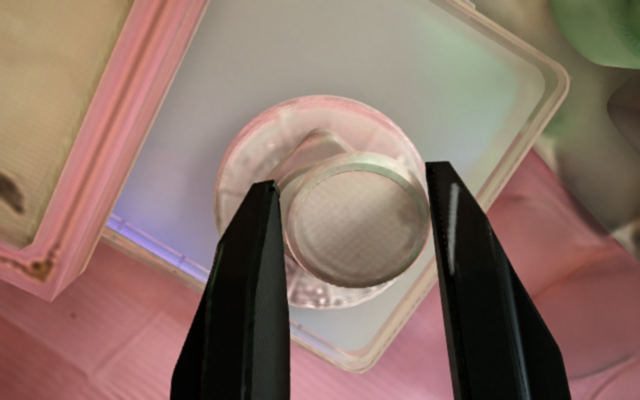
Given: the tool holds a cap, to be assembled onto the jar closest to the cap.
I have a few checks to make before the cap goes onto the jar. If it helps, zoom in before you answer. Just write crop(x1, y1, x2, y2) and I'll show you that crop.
crop(210, 0, 550, 340)
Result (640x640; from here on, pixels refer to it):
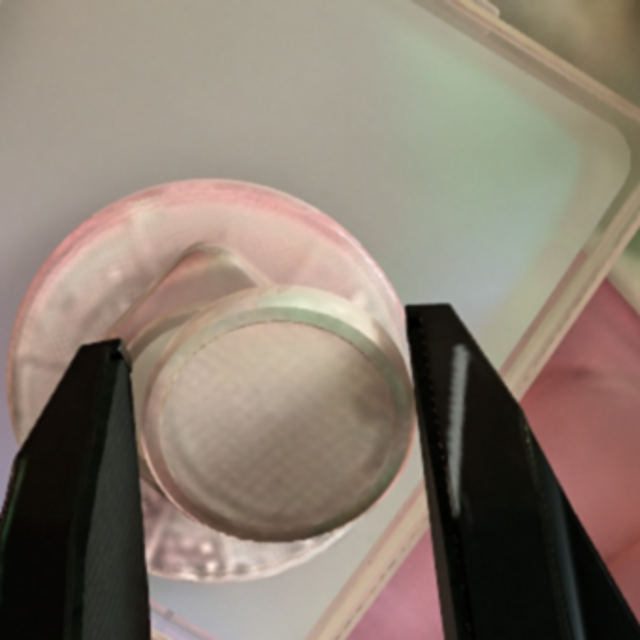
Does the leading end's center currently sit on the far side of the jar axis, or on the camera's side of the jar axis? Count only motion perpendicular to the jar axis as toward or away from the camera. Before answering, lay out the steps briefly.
Leading end at (278, 408), jar at (211, 403)
Gap along the axis ≈ 8.7 mm
Pushed straight on, it lands at (274, 387)
Its miss has a component of 11.8 px towards the camera
Scale that way ≈ 7.58 px/mm
Offset = 11.8 / 7.58 = 1.6 mm
So: Camera's side
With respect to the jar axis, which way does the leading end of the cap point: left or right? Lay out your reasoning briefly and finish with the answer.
Leading end at (278, 408)
10 mm back along its center line: (275, 442)
If it were straight, that would be at (283, 436)
The difference has a component of 8.6 px left
At about 9.24 px/mm, that's 8.6 / 9.24 = 0.9 mm
Its tail end leans asin(0.9 / 10) = 5° that way, so its leading end points right
So: Right
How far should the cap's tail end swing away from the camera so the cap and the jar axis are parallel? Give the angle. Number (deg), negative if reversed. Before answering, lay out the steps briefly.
Leading end at (278, 408)
10 mm back along its center line: (275, 442)
If it were straight, that would be at (283, 436)
The difference has a component of 5.6 px away from the camera
At about 8.7 px/mm, that's 5.6 / 8.7 = 0.6 mm
Its tail end leans asin(0.6 / 10) = 3° that way, so its leading end points towards the camera
So: -3
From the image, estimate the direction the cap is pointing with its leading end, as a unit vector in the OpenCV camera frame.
[0.10, -0.34, 0.93]
